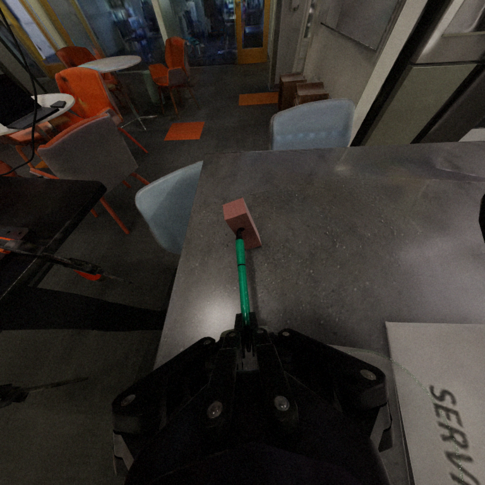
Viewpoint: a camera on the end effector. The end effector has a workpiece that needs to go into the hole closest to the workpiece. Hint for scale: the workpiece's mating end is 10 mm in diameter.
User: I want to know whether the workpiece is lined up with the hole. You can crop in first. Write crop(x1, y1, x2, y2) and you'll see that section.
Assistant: crop(190, 190, 290, 290)
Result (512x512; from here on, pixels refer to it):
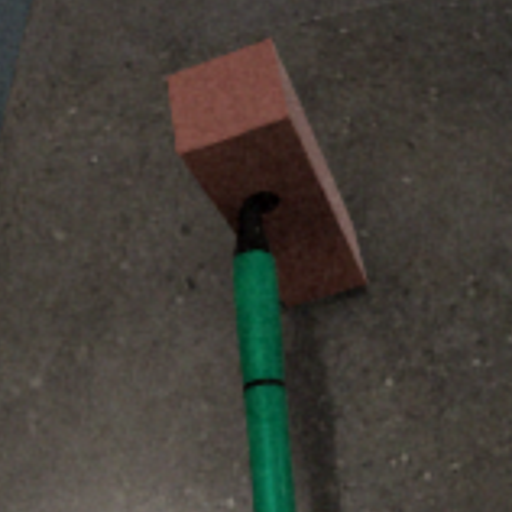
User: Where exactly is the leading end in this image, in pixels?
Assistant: [249, 208]
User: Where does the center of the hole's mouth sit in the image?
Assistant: [261, 203]
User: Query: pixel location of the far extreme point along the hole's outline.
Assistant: [263, 214]
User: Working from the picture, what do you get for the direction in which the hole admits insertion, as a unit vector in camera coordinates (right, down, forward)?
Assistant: [-0.16, -0.85, 0.50]
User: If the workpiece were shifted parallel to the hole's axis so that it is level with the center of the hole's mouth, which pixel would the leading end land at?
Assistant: [248, 206]
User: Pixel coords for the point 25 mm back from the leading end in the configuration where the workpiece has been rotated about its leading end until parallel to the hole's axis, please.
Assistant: [262, 285]
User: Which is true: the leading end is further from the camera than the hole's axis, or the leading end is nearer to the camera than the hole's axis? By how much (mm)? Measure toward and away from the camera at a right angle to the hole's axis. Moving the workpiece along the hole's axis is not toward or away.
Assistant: 0 mm
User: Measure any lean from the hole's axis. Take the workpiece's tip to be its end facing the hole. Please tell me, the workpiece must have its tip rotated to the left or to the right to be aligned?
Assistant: To the left.
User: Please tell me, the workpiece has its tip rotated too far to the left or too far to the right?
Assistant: Too far to the right.
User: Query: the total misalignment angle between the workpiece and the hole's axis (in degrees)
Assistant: 4
